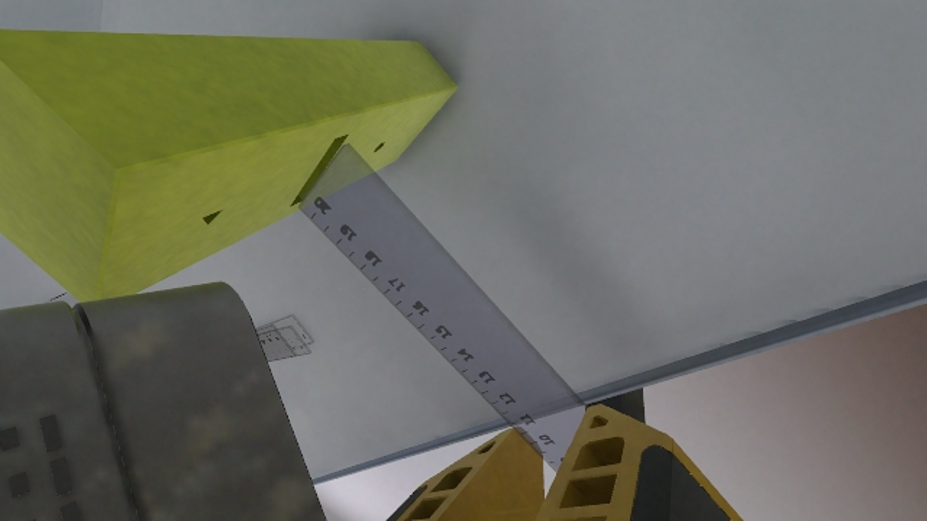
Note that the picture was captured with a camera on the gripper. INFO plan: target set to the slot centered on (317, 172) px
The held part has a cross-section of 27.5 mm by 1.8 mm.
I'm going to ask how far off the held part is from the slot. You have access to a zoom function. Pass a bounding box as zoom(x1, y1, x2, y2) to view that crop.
zoom(190, 0, 580, 390)
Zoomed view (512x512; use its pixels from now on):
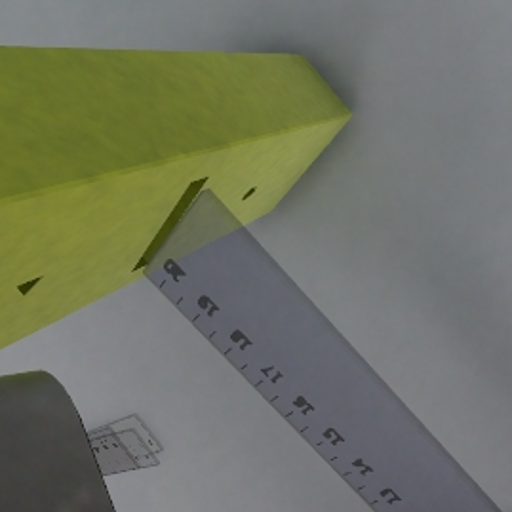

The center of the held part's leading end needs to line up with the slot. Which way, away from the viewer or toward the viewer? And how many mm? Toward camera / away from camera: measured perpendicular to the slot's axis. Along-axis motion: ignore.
12.3 mm away

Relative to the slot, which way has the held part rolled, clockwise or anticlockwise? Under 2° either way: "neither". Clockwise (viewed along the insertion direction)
neither

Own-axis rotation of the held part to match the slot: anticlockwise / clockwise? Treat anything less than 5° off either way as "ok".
ok
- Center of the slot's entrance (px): [167, 227]
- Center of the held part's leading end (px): [172, 232]
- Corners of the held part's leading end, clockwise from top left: [202, 188], [208, 186], [146, 269], [141, 272]
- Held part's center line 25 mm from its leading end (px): [258, 323]
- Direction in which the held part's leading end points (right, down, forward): [-0.66, -0.73, -0.17]
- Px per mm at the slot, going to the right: 4.5
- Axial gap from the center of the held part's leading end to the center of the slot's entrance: 4.8 mm
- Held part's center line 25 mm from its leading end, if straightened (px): [258, 323]
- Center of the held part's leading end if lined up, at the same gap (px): [183, 243]
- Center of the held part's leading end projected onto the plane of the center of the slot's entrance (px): [154, 214]
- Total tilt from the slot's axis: 1.2°
